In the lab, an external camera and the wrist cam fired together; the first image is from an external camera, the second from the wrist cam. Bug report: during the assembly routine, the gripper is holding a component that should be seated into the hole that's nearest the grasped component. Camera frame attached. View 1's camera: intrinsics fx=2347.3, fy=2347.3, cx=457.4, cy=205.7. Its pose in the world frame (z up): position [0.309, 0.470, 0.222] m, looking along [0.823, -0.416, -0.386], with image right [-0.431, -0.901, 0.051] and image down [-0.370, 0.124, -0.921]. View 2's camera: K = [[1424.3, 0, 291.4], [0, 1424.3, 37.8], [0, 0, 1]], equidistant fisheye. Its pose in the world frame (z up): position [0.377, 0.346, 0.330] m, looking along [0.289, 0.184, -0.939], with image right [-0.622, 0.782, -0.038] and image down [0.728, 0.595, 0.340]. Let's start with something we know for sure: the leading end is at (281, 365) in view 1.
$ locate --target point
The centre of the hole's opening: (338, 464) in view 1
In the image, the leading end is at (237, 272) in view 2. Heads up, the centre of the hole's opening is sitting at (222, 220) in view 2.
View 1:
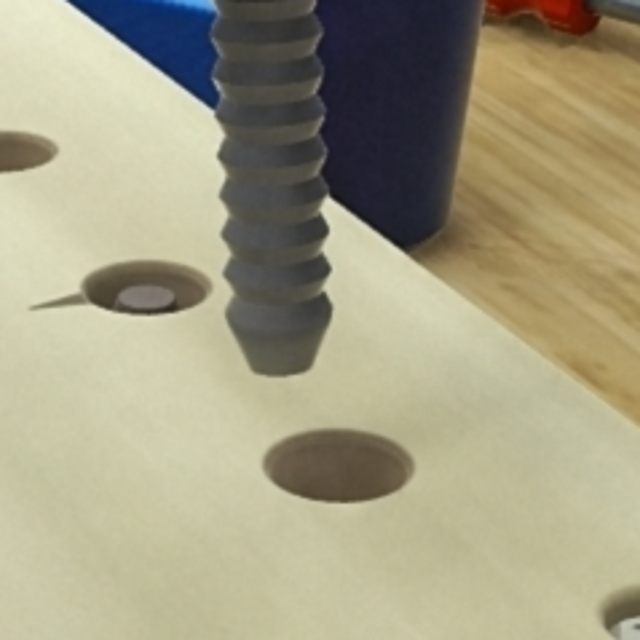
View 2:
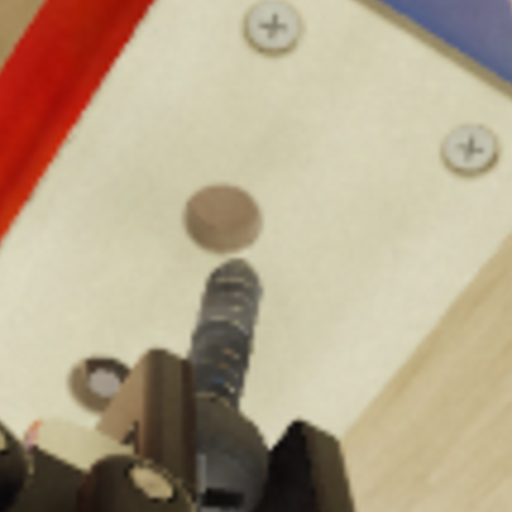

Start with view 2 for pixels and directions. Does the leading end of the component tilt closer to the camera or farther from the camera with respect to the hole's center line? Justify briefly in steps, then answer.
Leading end at (237, 272)
30 mm back along its center line: (210, 394)
If it were straight, that would be at (222, 376)
The difference has a component of 20.9 px farther from the camera
At about 5.81 px/mm, that's 20.9 / 5.81 = 3.6 mm
Its back end leans asin(3.6 / 30) = 7° that way, so its leading end points closer to the camera
Answer: Closer
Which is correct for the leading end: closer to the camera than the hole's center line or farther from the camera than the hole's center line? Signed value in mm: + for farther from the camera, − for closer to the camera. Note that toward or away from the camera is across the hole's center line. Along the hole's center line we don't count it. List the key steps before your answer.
View 2: leading end at (237, 272), hole at (222, 220)
View 1: leading end at (281, 365), hole at (338, 464)
Let g be the gap along the axis, d the offset away from view 2's camera, and s the offset to the right in view 2
s ≈ 3.8 mm
In view 2 it looks 7.7 mm out along the axis: 0.46 g + 0.89 d - 0.02 s = 7.7
In view 1 it looks 8.1 mm out along the axis: 0.87 g + 0.29 d - 0.39 s = 8.1
Solving: g = 9.8 mm, d = 3.7 mm
Answer: 3.7
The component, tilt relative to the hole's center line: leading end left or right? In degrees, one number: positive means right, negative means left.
2
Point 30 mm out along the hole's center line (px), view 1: (350, 141)
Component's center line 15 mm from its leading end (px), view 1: (273, 195)
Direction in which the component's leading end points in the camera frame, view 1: [0.02, 0.96, 0.29]
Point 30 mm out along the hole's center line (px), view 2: (205, 314)
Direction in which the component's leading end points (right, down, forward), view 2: [0.10, -0.44, 0.89]
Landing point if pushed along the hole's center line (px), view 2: (242, 243)
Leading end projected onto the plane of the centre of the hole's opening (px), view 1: (279, 466)
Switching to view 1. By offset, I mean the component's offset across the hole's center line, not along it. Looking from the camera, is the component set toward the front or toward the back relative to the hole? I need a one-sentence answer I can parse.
It is set toward the front.
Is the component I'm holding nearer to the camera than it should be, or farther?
It's nearer than it should be.
